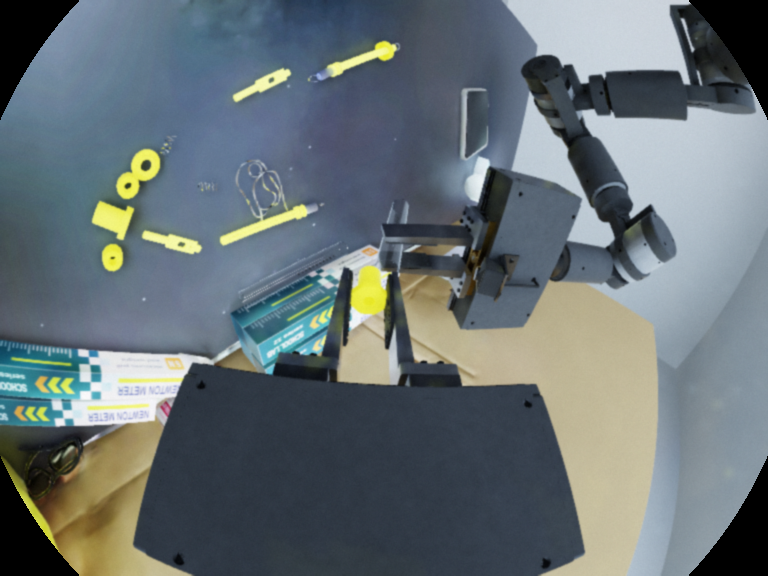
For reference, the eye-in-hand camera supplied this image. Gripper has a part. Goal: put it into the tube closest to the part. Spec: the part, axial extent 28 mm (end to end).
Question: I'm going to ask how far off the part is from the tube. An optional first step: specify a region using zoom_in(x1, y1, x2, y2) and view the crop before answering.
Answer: zoom_in(320, 230, 420, 330)
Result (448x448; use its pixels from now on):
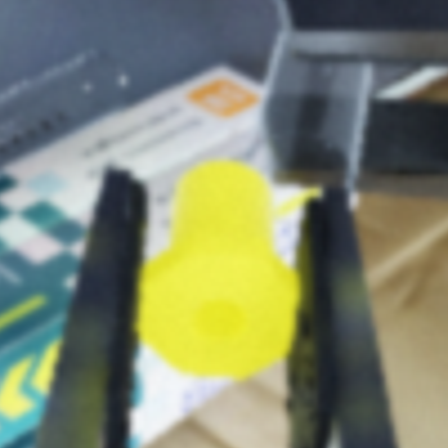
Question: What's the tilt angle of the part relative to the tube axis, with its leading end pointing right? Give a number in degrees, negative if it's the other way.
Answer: -9
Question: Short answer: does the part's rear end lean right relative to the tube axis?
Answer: Yes
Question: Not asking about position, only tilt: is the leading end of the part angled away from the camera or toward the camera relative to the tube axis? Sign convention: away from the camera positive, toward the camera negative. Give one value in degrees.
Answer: -2
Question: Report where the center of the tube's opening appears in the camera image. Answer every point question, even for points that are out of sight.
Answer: (297, 180)
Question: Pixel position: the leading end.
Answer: (223, 200)
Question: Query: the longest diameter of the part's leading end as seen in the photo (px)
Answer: 101 px
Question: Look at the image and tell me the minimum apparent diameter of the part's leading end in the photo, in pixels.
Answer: 80 px
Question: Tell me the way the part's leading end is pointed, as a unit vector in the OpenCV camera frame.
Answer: [-0.02, -0.64, 0.77]
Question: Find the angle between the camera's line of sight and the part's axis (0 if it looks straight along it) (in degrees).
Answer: 37°
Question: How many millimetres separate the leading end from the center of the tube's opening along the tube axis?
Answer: 9.4 mm
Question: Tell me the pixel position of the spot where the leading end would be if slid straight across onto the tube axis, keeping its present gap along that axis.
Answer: (290, 212)
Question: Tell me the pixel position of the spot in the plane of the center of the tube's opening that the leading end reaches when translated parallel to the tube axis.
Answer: (232, 169)
